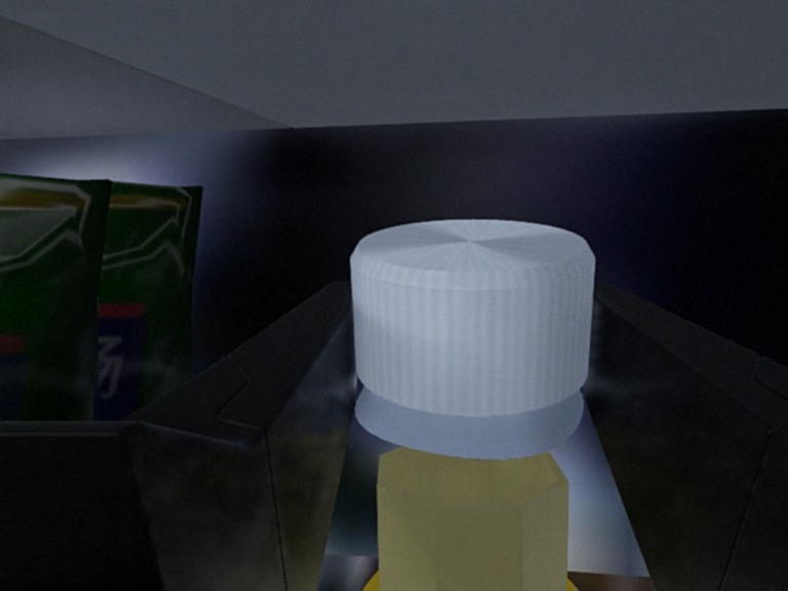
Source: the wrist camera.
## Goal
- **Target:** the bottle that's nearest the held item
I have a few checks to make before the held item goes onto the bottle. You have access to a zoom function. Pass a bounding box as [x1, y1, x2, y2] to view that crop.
[240, 130, 690, 580]
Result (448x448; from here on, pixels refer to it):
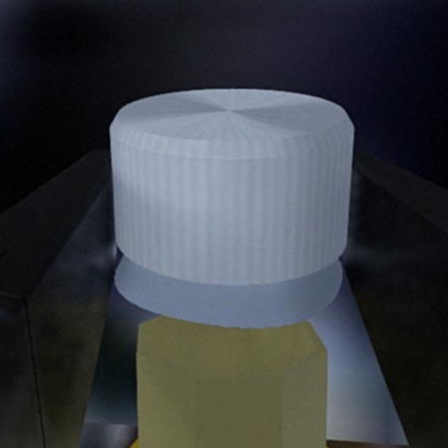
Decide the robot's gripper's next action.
Swing the held item's back end 10° away from the viewer, pivoting on its lower end. Shift the held item 3.6 mm toward the viewer. Then guide it straight on.
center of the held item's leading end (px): (228, 267)
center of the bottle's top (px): (228, 336)
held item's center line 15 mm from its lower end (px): (229, 181)
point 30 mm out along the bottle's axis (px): (227, 151)
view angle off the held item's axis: 63°
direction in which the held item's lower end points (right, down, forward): [0.03, 0.95, 0.30]
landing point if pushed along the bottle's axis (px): (228, 327)
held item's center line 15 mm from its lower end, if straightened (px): (228, 177)
